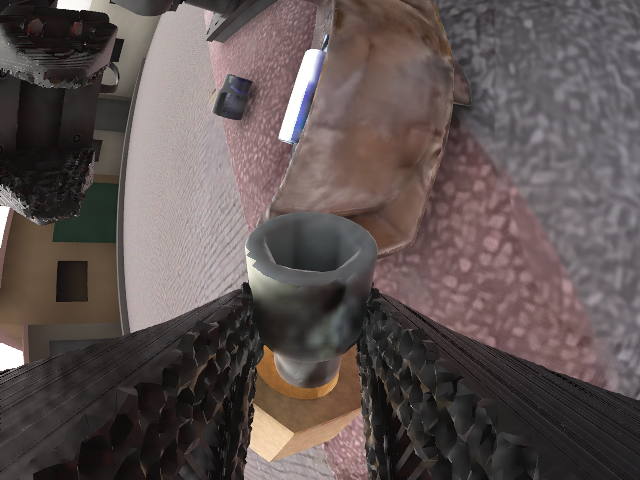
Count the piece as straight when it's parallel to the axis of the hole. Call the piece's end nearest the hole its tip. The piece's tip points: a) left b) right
b

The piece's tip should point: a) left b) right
a

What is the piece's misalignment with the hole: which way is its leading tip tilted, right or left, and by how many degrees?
Right, 15.8 degrees

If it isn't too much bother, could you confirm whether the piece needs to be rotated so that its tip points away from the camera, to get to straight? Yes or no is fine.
No

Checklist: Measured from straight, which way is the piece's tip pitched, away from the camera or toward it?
The tip is pitched 12.4° away from the camera.

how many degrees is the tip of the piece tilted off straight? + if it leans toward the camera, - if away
-12.4°

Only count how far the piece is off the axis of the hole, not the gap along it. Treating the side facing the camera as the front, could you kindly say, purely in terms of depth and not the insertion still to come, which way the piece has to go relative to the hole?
Toward the back

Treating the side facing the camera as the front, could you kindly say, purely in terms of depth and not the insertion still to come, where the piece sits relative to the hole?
In front of it
